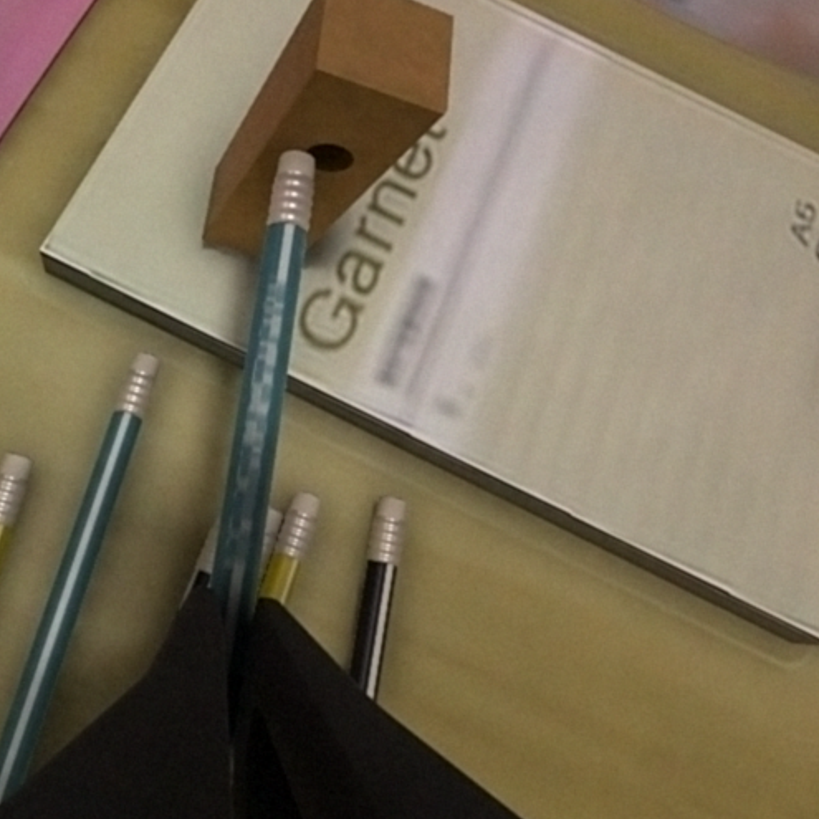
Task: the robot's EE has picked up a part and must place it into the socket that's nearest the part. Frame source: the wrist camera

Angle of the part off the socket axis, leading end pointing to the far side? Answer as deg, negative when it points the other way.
0
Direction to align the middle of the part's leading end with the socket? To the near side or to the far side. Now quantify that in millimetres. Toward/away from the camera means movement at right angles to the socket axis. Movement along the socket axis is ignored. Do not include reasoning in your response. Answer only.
near side, 0.5 mm
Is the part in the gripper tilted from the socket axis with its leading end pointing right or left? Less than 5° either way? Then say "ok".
ok
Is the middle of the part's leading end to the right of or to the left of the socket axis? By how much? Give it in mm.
left, 5.6 mm
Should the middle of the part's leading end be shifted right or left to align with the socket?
right
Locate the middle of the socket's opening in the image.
(329, 158)
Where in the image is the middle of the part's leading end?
(297, 158)
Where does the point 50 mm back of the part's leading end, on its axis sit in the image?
(257, 425)
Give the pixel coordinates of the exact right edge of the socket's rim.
(353, 161)
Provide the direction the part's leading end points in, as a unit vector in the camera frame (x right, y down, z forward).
[0.15, -0.93, 0.34]
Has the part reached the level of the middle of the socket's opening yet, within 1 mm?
yes
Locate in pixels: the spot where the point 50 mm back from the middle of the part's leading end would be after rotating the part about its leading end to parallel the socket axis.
(258, 425)
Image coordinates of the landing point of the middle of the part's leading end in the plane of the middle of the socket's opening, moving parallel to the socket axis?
(298, 156)
